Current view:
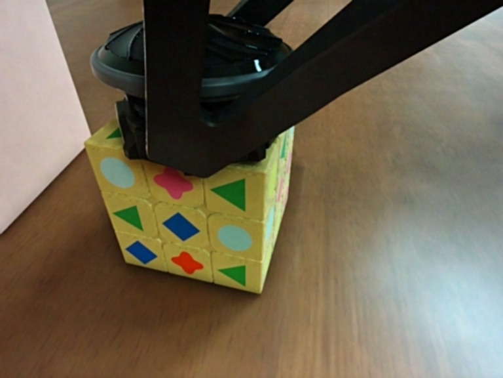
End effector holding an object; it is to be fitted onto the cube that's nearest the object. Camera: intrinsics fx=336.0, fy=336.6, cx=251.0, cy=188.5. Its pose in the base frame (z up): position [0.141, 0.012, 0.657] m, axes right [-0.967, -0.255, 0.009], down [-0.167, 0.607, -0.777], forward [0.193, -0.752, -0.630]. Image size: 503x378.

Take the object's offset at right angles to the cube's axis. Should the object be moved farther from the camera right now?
Yes
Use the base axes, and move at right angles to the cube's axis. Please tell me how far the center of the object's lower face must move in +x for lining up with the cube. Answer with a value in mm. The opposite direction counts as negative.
5.1
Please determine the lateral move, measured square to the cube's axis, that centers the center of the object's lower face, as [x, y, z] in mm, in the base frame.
[5.1, -13.6, 0.0]
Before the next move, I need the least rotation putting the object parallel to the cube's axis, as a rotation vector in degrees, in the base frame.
[0, 0, 0]
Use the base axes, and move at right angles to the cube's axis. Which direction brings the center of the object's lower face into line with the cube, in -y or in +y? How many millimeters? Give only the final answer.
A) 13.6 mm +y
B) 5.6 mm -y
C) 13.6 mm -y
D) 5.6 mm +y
C
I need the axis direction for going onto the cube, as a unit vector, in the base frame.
[0.00, 0.00, -1.00]
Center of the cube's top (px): (204, 112)
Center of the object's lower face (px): (203, 127)
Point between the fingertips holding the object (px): (186, 100)
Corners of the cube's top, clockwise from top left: (80, 141), (165, 74), (298, 89), (267, 172)
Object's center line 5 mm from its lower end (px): (202, 112)
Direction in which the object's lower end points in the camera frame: [0.00, 0.78, 0.63]
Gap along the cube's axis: 2.0 mm
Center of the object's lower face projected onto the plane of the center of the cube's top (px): (204, 133)
